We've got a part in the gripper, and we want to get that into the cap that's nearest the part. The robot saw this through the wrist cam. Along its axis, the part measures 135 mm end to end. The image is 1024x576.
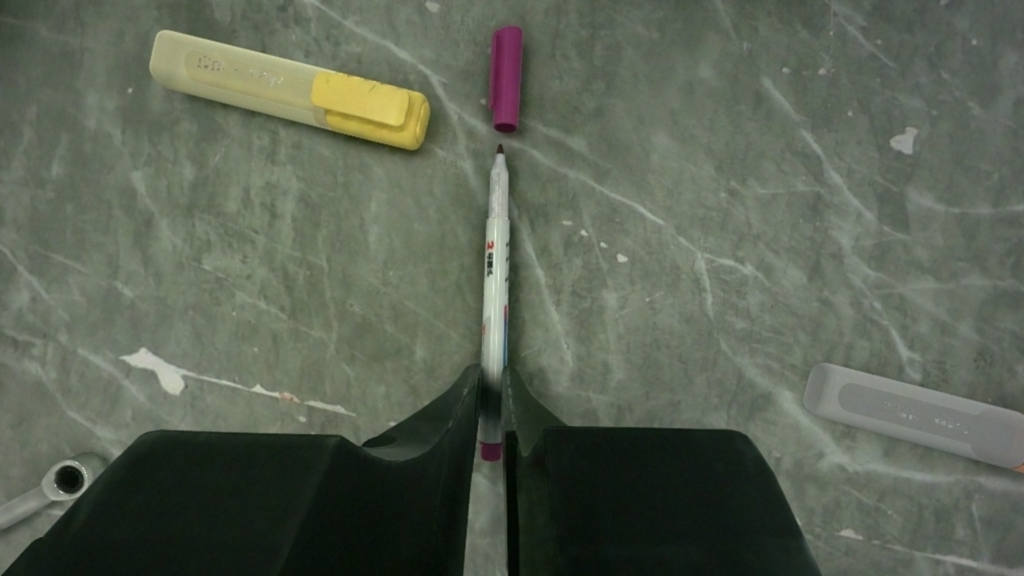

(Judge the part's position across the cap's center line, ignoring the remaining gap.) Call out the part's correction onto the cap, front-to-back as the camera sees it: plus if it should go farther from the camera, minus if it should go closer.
-2 mm
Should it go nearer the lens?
Yes
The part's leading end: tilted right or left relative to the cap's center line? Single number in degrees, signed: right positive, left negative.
-1
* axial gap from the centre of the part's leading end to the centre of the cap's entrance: 6 mm
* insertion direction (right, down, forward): [0.04, -1.00, -0.03]
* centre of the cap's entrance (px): (505,128)
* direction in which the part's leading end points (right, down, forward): [0.02, -1.00, 0.09]
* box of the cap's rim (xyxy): [494, 123, 515, 132]
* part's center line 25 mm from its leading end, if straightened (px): (497,199)
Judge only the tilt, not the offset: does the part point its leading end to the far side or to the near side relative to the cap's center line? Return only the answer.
far side
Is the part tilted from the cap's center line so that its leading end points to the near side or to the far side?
far side
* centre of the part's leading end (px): (500,143)
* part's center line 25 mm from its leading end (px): (498,198)
